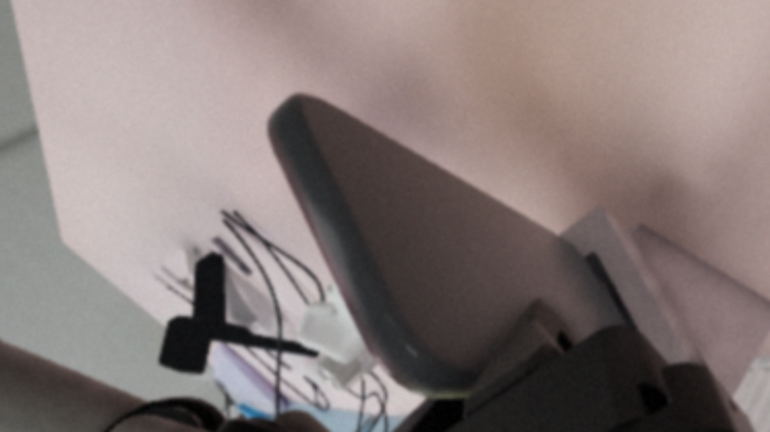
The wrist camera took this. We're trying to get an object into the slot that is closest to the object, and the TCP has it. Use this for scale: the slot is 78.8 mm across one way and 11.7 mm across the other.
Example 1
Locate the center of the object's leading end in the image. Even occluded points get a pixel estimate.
(607, 315)
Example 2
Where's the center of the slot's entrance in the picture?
(618, 317)
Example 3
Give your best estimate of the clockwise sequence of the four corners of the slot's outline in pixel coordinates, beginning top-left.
(576, 263), (594, 250), (665, 378), (644, 391)
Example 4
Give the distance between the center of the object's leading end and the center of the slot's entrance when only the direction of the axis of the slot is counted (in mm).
6.2
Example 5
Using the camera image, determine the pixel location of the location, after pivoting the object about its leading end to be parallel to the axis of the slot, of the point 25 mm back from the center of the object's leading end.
(584, 300)
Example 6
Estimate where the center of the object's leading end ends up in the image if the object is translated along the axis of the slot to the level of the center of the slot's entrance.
(613, 319)
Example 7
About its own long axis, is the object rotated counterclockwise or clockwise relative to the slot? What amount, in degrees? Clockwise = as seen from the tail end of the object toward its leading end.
1 degree clockwise
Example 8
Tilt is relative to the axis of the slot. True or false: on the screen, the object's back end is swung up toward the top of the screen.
False
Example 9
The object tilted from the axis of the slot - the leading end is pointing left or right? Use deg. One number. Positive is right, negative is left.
-4
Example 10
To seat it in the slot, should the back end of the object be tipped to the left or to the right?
left
